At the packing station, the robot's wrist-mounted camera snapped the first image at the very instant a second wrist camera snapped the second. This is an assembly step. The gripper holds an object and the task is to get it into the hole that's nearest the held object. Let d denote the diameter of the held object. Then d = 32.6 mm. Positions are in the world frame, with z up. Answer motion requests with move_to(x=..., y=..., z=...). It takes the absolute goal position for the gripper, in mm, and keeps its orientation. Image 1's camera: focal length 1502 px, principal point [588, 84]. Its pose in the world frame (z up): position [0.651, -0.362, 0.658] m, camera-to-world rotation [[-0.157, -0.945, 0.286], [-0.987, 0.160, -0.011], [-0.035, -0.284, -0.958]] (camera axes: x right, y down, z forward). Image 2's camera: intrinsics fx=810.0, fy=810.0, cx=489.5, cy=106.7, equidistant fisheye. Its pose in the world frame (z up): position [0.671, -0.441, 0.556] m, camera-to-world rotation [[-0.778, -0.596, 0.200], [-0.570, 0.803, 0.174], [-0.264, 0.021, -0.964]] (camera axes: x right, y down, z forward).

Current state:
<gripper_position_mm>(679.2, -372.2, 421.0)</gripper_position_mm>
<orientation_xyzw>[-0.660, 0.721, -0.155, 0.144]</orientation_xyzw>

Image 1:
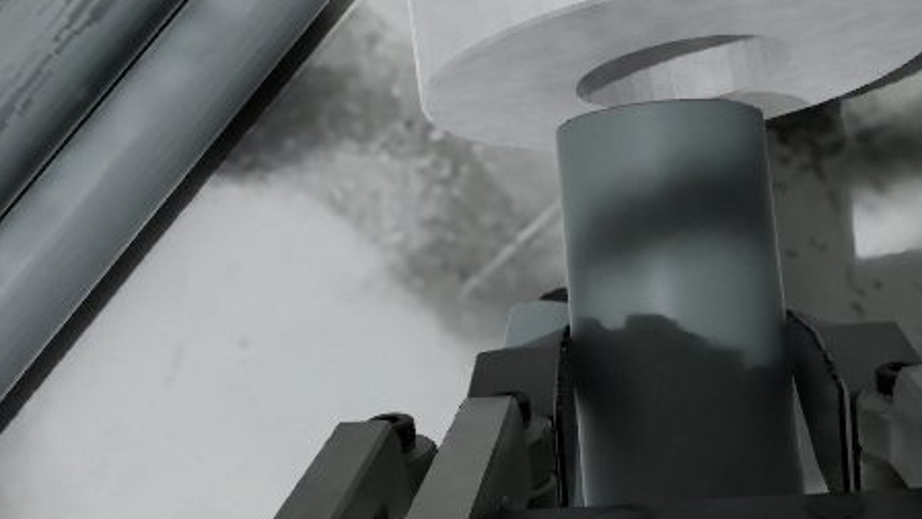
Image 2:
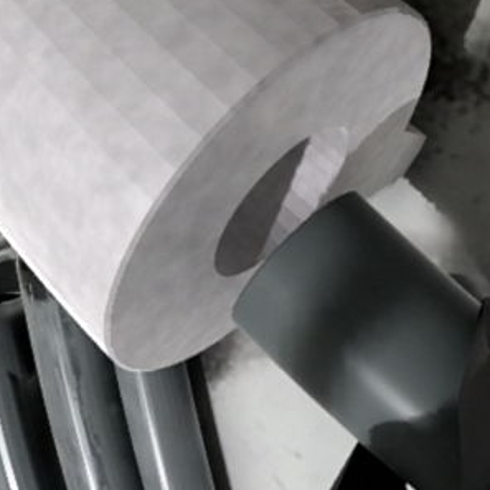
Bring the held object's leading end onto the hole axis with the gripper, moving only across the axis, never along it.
move_to(x=679.2, y=-377.8, z=418.9)
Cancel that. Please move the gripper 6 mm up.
move_to(x=679.2, y=-372.2, z=427.0)
